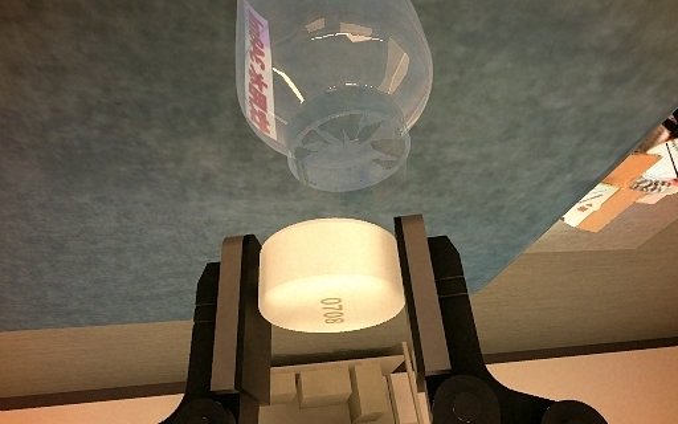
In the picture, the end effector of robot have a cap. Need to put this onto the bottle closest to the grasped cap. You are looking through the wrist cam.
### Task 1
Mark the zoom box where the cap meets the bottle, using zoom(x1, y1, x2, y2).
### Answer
zoom(160, 60, 440, 340)
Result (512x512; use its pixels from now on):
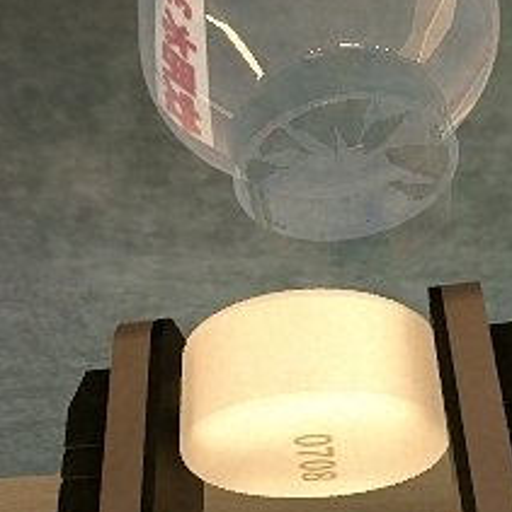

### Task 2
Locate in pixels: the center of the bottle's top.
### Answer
(355, 215)

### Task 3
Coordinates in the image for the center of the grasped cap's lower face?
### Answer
(310, 348)

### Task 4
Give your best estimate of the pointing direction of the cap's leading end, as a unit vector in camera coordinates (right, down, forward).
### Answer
[-0.06, -0.85, 0.52]

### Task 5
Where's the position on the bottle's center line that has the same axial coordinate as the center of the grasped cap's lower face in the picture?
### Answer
(374, 310)

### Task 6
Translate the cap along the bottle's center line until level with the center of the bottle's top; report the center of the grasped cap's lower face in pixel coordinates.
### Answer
(296, 255)

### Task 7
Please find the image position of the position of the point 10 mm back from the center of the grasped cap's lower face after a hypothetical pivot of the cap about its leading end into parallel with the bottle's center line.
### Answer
(320, 412)

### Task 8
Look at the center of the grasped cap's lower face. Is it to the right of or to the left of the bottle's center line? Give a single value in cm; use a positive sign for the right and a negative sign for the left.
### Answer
-0.97

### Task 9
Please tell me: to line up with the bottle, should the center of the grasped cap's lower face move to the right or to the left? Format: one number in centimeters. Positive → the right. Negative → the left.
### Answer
0.97

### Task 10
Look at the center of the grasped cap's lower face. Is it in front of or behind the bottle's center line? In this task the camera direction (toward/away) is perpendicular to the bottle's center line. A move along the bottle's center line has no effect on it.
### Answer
behind

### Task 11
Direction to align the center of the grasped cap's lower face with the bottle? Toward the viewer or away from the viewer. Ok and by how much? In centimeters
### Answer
0.75 cm toward

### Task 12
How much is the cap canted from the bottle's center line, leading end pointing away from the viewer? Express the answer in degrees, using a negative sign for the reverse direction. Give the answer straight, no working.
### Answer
-1.2

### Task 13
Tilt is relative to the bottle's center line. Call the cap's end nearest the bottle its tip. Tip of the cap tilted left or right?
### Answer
Right

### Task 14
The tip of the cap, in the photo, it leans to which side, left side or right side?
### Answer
right
